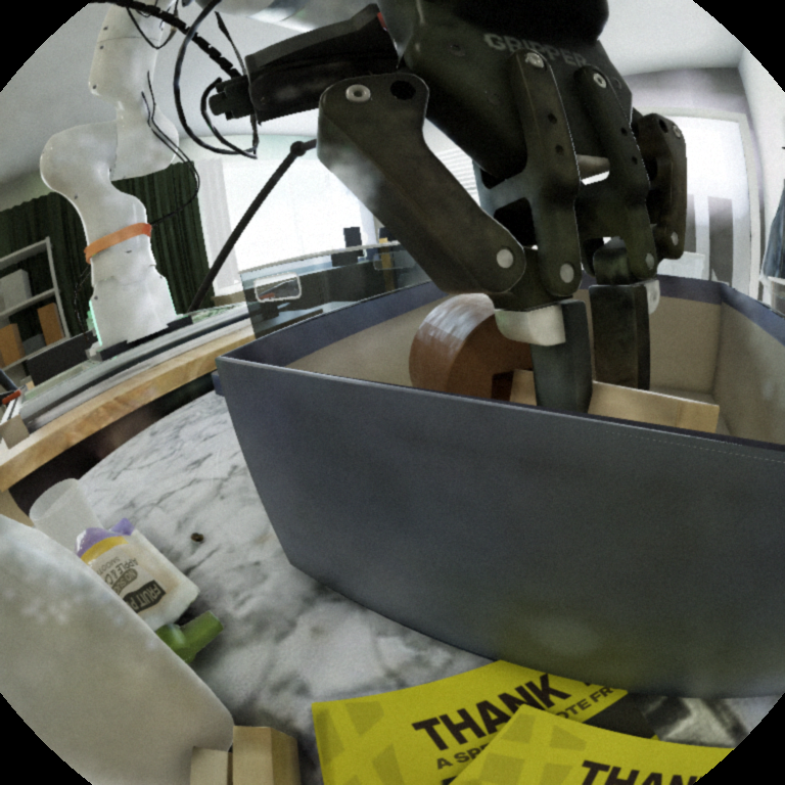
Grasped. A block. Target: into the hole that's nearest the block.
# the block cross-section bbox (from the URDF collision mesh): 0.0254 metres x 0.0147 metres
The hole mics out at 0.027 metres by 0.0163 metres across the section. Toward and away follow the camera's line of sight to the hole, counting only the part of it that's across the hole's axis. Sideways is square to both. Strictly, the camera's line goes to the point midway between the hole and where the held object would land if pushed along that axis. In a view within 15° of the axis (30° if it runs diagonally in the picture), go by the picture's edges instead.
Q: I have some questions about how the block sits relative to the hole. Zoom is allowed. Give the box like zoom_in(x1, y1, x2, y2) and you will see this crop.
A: zoom_in(450, 320, 730, 600)
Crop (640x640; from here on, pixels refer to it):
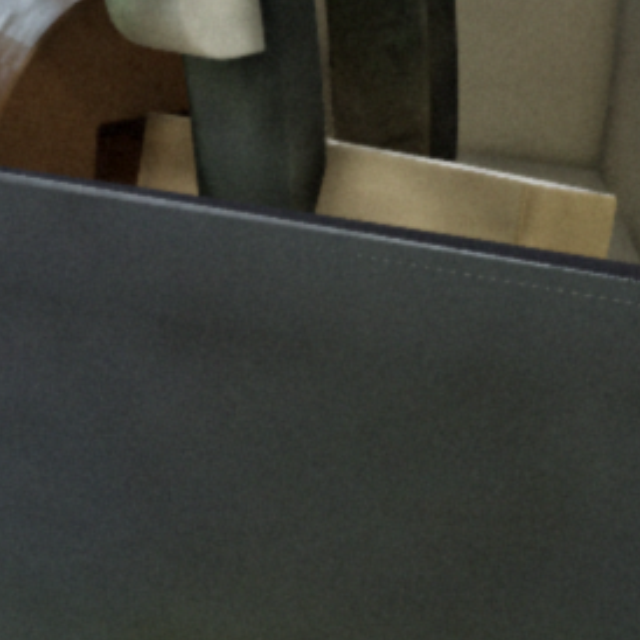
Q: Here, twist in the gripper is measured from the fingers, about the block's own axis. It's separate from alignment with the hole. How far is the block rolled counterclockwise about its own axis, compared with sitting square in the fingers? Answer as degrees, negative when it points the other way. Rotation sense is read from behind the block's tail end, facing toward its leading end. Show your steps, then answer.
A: Across its leading end, its midline runs from [191, 198] to [203, 119]
Square in the fingers, that would run from [203, 196] to [190, 120]
So it's rolled about 22° clockwise
Answer: -22
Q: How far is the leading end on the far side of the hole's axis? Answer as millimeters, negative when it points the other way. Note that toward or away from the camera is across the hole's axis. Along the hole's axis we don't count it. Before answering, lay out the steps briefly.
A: Leading end at [197, 159], hole at [156, 155]
Gap along the axis ≈ 5.8 mm
Pushed straight in, it lands at [179, 148]
Its miss has a component of 16.1 px away from the camera
Scale that way ≈ 3.88 px/mm
Offset = 16.1 / 3.88 = 4.1 mm
Answer: 4.1
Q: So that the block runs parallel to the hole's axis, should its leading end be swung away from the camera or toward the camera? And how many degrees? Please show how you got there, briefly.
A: If it were straight, the block would be seen about 45° from end-on
It's seen about 36° from end-on
Its tail end leans 45 - 36 = 9° toward the camera, so its leading end points away from the camera
Answer: toward, 9°
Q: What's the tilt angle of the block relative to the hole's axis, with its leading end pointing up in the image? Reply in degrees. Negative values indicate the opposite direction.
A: -10
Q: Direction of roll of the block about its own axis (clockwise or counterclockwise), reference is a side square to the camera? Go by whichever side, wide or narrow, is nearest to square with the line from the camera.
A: counterclockwise
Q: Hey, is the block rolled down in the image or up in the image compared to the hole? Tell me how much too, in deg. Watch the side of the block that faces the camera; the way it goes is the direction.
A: up, 13°
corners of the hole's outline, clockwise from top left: [97, 124], [215, 105], [207, 183], [92, 208]
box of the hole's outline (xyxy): [92, 105, 215, 208]
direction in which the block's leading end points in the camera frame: [-0.19, -0.15, 0.97]
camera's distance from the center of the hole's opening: 14.8 cm
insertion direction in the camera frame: [-0.26, -0.36, 0.89]
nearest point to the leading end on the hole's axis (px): [174, 167]
